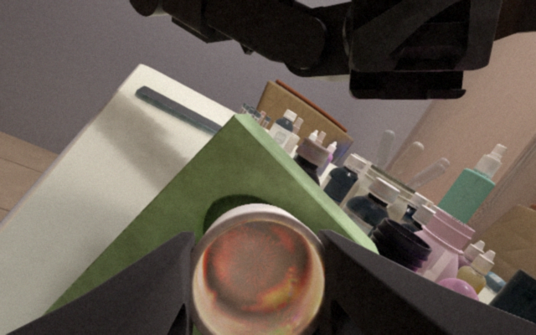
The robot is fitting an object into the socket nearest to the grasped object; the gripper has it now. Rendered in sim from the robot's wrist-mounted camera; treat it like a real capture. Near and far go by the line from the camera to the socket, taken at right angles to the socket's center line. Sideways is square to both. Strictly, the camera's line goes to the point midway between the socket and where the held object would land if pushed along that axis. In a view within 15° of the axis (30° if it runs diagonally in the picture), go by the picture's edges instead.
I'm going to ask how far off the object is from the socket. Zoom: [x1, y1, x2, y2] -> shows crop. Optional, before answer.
[140, 95, 380, 335]
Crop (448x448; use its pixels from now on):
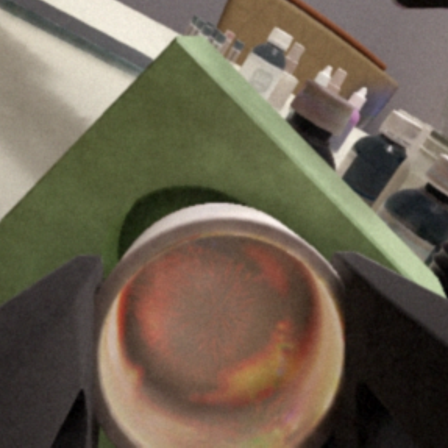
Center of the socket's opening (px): (190, 279)
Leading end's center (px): (216, 307)
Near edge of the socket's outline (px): (233, 196)
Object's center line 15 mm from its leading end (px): (223, 353)
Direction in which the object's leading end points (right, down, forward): [-0.08, -0.05, 1.00]
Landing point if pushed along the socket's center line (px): (237, 261)
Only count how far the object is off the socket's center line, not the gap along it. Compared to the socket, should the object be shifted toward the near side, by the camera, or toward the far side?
Toward the far side, 7 mm.
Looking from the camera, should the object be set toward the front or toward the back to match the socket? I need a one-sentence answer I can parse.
It should be set toward the back.
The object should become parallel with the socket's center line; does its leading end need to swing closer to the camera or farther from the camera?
Closer
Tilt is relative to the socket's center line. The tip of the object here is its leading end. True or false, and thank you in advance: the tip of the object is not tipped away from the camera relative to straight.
False
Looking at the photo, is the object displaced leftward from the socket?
No
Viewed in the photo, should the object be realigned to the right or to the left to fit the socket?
Left
